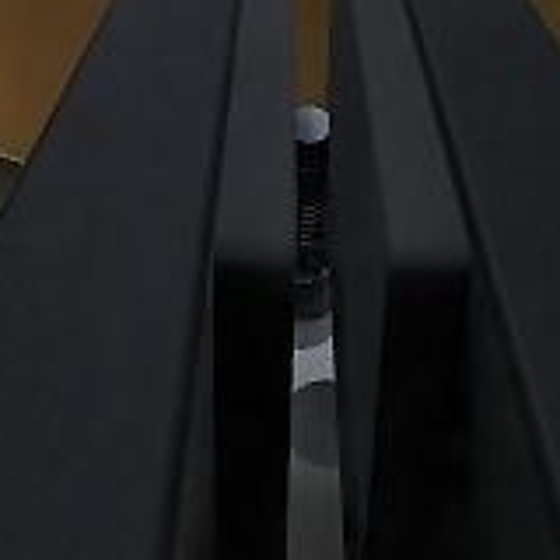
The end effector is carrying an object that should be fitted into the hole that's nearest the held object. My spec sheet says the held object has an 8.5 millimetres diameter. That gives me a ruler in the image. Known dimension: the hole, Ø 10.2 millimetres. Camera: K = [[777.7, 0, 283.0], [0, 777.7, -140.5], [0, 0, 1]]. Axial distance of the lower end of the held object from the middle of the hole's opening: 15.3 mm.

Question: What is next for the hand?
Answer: Tilt the object's top 20 degrees farther from the camera, pivoting on its lower end. Move the object 0.34 cm right and 0.21 cm farther from the camera. Then slide it straight in.
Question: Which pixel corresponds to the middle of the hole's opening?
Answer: (330,421)
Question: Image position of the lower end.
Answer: (299,306)
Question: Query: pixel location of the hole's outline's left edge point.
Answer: (281,417)
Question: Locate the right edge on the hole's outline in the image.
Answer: (380,424)
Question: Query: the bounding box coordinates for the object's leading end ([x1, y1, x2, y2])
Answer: [256, 265, 343, 352]
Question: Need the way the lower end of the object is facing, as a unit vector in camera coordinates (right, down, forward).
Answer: [-0.02, 0.86, 0.51]
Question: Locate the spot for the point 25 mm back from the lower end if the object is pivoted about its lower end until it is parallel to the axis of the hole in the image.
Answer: (304,68)
